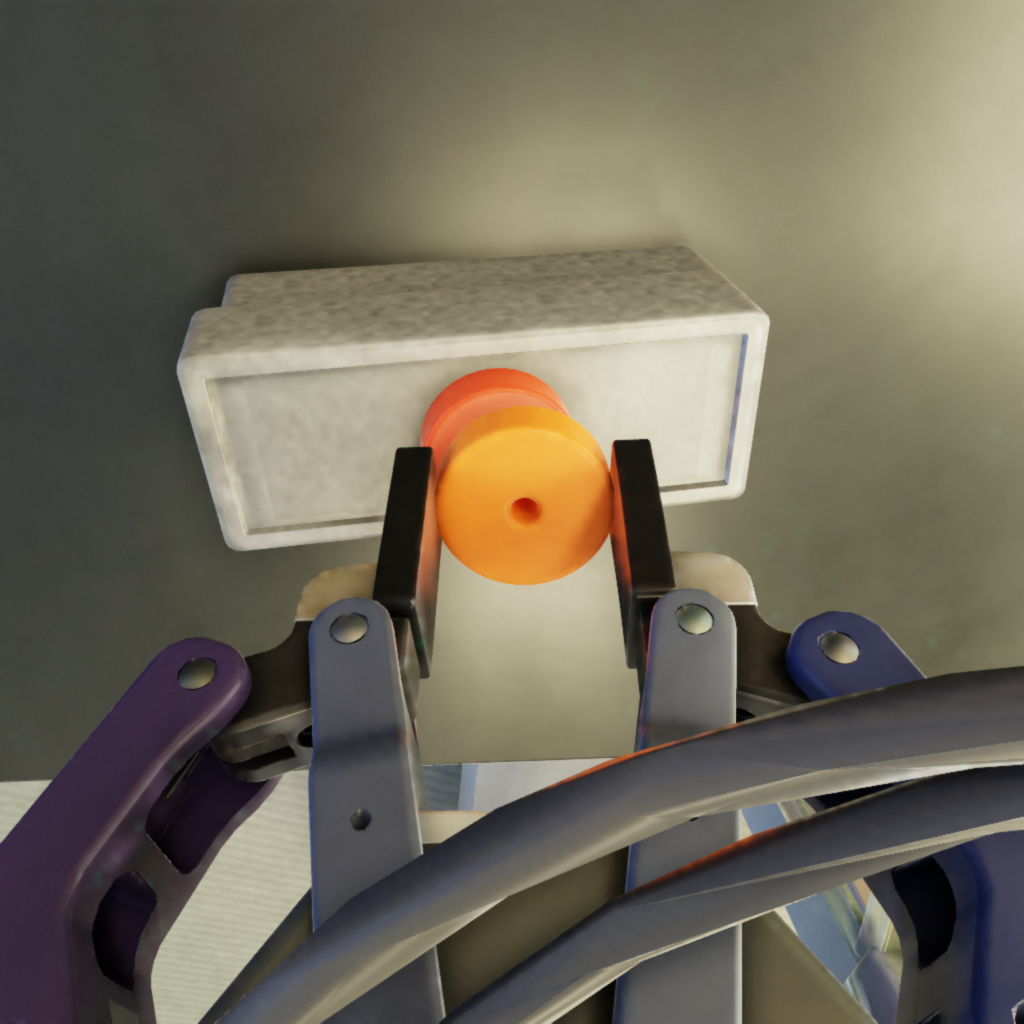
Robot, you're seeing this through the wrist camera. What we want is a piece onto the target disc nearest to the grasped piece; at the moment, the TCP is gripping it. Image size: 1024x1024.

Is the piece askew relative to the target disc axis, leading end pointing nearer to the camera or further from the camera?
Further
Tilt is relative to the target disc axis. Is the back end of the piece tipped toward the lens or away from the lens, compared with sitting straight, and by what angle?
Toward the lens, 5°
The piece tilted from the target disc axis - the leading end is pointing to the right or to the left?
Right
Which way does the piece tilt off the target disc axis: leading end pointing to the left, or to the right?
Right
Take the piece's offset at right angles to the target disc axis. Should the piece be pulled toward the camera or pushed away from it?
pushed
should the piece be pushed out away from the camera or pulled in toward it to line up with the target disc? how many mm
pushed out away from the camera, 1 mm
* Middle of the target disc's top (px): (502, 462)
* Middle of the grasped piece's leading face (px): (523, 484)
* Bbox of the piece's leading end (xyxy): [438, 404, 609, 555]
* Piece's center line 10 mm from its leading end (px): (524, 508)
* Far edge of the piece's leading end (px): (543, 554)
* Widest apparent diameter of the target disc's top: 159 px
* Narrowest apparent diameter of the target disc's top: 137 px
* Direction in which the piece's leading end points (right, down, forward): [0.00, -0.49, 0.87]
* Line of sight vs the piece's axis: 27°
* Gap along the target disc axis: 13 mm
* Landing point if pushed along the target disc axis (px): (514, 454)
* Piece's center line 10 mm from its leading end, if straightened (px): (532, 510)
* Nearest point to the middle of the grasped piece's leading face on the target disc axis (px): (511, 492)
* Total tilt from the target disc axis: 9°
